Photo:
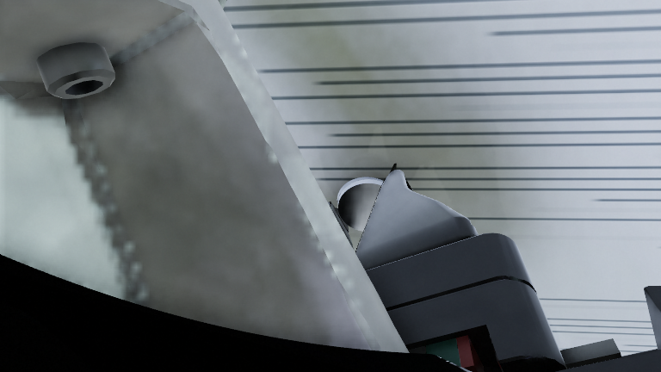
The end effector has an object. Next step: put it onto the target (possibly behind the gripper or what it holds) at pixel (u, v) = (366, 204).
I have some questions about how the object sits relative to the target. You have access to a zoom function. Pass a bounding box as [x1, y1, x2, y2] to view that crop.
[320, 120, 450, 250]
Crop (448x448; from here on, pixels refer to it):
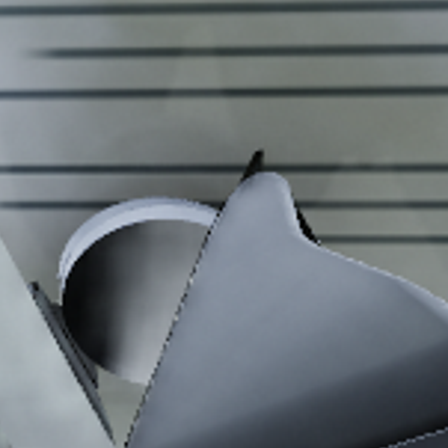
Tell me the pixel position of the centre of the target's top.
[160, 291]
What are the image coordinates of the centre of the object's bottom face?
[166, 286]
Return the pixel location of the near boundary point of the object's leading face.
[168, 199]
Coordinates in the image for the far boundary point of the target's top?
[158, 366]
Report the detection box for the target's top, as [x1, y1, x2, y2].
[58, 211, 262, 365]
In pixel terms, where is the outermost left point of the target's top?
[57, 289]
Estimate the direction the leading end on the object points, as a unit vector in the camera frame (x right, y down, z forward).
[0.07, -0.56, 0.83]
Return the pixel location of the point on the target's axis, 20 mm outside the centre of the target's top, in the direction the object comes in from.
[156, 441]
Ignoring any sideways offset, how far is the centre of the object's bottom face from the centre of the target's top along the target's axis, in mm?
2.0 mm
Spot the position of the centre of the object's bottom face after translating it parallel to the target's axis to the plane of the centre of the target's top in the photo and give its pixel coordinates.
[166, 272]
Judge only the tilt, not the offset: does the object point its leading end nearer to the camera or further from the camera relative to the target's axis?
Further
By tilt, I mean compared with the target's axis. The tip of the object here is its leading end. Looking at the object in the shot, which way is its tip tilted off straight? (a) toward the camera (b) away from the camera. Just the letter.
b
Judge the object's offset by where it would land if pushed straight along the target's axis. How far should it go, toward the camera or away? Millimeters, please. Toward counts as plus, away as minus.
-2.4 mm
